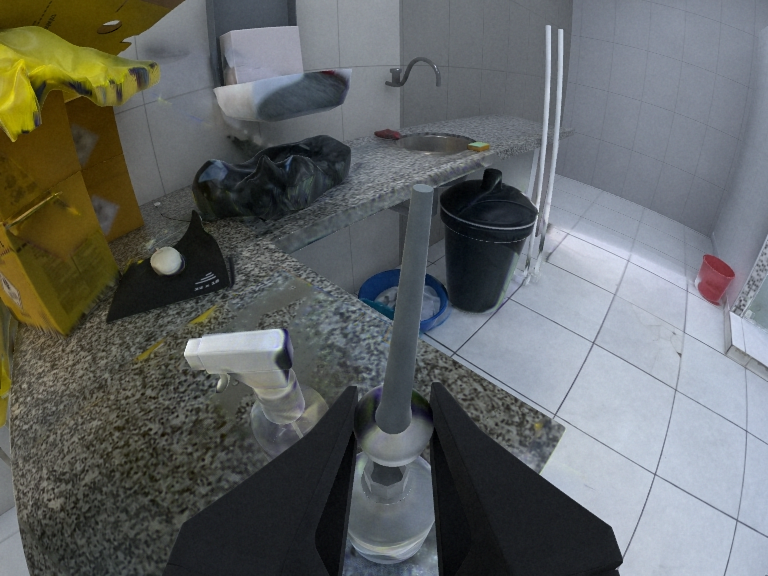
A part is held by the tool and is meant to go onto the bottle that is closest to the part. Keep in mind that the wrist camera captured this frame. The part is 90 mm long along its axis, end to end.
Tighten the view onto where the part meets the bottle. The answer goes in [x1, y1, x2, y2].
[260, 220, 550, 510]
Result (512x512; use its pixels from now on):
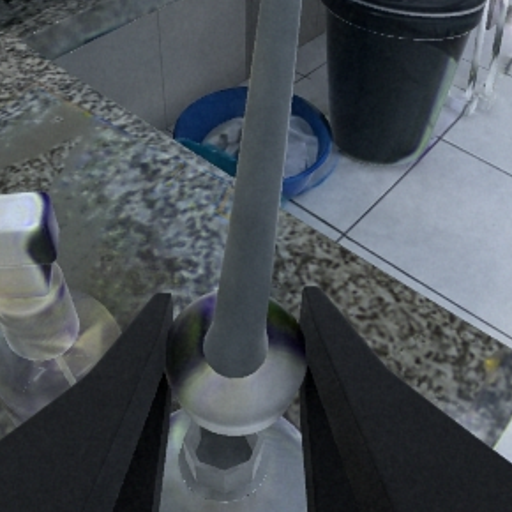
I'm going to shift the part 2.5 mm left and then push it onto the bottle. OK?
Not yet. Swing the part's top 17 degrees farther from the camera, pivoting on its leading end. Then make that move, and push it straight on.
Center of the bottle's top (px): [223, 438]
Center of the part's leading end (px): [235, 375]
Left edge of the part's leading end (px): [172, 374]
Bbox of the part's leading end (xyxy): [173, 316, 297, 435]
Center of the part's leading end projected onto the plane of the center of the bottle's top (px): [233, 439]
